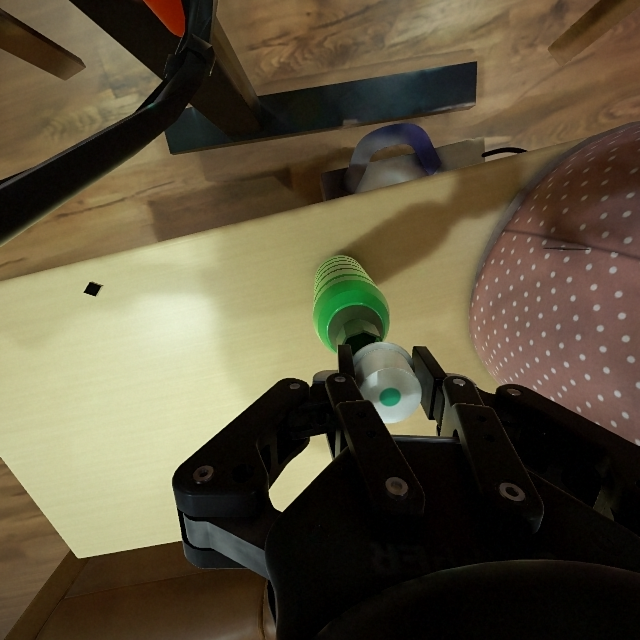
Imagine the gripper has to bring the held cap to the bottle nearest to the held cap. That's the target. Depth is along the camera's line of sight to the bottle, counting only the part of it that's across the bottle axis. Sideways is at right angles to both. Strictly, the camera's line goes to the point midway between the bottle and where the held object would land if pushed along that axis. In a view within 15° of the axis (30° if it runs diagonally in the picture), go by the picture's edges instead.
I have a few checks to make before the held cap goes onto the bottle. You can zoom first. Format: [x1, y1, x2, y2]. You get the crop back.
[300, 280, 430, 410]
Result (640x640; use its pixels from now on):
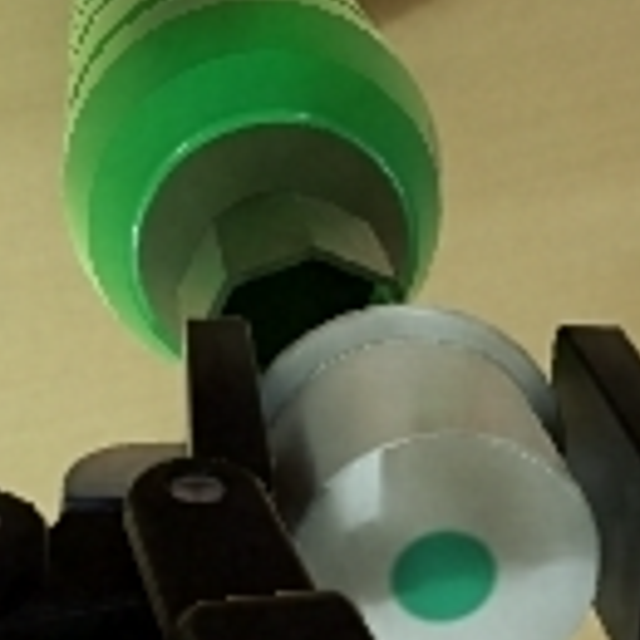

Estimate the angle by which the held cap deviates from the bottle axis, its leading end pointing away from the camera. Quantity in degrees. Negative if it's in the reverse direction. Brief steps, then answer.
If it were straight, the held cap would be seen about 32° from end-on
It's seen about 31° from end-on
Its tail end leans 32 - 31 = 1° toward the camera, so its leading end points away from the camera
So: 1

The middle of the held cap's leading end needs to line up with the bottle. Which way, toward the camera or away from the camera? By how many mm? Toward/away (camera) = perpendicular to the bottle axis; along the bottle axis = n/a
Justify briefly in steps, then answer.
Leading end at (395, 453), bottle at (305, 358)
Gap along the axis ≈ 22.2 mm
Pushed straight on, it lands at (359, 362)
Its miss has a component of 21.4 px away from the camera
Scale that way ≈ 7.28 px/mm
Offset = 21.4 / 7.28 = 2.9 mm
So: Toward, 2.9 mm
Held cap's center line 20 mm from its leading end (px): (437, 556)
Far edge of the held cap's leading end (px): (443, 586)
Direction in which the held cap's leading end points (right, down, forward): [-0.01, -0.33, 0.94]
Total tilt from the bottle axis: 1°
